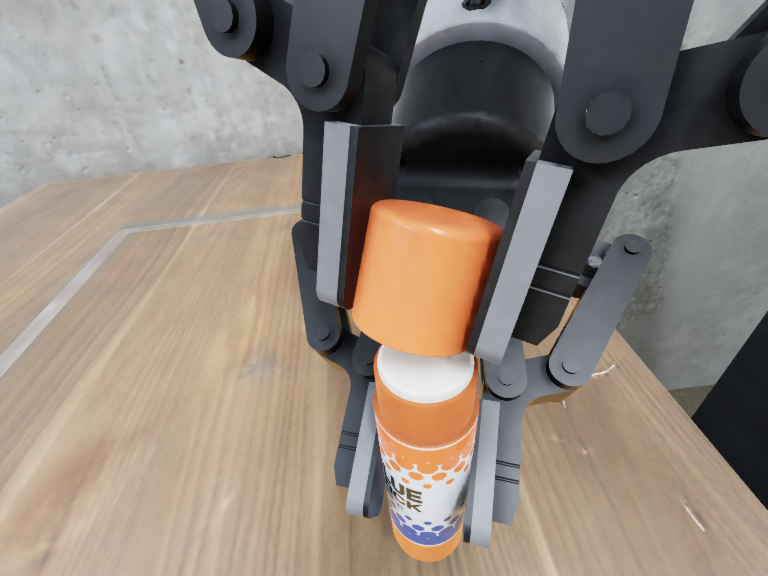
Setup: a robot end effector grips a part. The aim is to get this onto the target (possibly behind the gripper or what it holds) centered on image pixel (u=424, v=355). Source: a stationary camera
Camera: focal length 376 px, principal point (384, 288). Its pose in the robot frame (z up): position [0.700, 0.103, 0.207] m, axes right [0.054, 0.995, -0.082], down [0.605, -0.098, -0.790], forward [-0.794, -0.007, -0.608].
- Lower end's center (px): (412, 323)
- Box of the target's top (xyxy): [377, 322, 473, 394]
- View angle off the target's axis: 42°
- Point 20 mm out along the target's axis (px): (422, 287)
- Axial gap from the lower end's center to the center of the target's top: 9 mm
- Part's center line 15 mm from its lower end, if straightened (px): (409, 267)
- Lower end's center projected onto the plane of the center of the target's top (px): (413, 352)
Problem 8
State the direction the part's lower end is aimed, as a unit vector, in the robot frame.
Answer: [0.26, -0.28, -0.93]
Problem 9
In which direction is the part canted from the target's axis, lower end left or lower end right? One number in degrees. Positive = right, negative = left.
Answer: -15
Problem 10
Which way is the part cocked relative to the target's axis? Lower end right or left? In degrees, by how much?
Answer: 15° left
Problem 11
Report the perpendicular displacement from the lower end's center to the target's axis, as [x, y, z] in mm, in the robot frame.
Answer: [1.2, 2.4, 0.0]
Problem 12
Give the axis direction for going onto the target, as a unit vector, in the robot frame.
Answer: [0.00, 0.00, -1.00]
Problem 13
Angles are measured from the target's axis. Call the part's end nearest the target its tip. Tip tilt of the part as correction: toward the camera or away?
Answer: As correction, the tip should be tilted 17° away from the camera.
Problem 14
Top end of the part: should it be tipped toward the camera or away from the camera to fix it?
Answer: toward
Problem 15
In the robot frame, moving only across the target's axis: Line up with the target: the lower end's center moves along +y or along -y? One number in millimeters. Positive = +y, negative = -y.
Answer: +2
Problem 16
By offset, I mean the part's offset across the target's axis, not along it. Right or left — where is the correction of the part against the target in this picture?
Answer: Right
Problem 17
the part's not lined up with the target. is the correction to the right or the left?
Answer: to the right
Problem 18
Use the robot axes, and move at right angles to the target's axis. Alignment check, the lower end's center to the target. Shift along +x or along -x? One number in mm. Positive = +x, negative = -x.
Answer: +1
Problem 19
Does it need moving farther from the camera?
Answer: No.
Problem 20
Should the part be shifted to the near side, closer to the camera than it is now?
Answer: Yes
